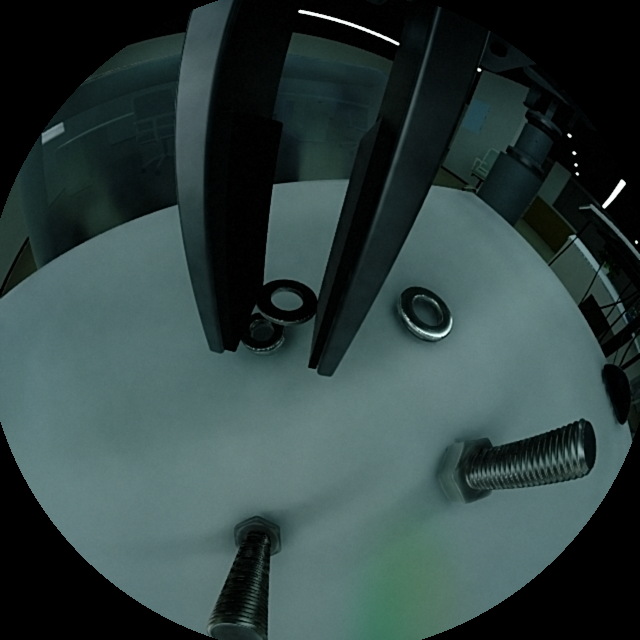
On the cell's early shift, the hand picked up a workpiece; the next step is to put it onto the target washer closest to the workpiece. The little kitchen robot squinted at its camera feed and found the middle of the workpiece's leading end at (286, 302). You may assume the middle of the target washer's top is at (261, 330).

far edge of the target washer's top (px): (262, 311)
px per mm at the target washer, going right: 2.3
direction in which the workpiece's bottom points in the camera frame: [-0.20, 0.66, 0.72]
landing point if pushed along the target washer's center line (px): (283, 342)
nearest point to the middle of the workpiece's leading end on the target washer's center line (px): (258, 288)

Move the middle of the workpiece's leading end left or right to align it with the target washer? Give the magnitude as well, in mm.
left, 9.3 mm

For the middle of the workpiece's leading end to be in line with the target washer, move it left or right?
left

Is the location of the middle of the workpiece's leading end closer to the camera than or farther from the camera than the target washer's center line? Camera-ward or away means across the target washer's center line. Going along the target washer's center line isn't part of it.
closer

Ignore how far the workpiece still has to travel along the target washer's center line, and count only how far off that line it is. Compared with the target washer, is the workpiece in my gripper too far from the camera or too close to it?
It's too close to the camera.

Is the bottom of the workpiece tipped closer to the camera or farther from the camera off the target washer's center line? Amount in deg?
closer, 9 deg

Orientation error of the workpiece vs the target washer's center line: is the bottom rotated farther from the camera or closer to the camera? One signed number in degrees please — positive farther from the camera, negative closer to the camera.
-9
